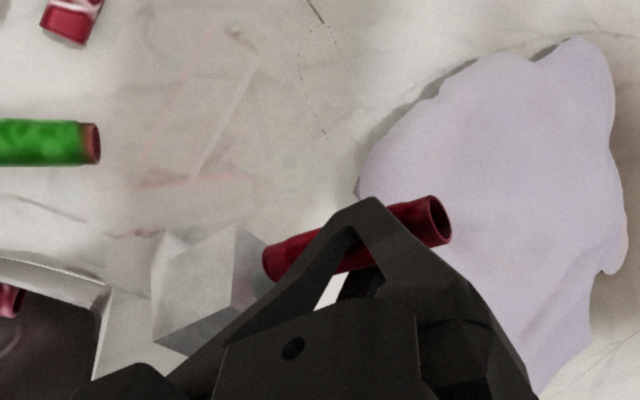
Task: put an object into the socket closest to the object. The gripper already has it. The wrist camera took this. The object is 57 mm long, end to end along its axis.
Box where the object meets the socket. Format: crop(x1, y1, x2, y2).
crop(200, 160, 440, 400)
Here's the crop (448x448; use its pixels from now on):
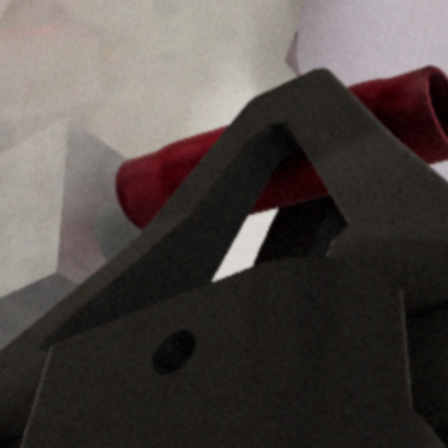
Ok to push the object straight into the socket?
Not yet. Tilt the object's rear end 8° up in the image and 6° farther from the camera, pivoting on its leading end. Move the object 6.4 mm down in the image and 2.1 mm closer to the camera. Then guide it straight in.
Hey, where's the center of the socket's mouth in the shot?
(128, 245)
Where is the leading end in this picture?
(143, 197)
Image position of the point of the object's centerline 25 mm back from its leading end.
(261, 163)
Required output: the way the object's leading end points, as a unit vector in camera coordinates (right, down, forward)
[-0.80, 0.28, 0.53]
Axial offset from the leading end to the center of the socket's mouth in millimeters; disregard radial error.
5.4 mm
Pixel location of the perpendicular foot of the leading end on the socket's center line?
(152, 234)
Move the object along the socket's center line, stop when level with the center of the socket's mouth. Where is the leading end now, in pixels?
(119, 208)
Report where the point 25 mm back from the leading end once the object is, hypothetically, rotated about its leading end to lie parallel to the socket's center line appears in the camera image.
(260, 139)
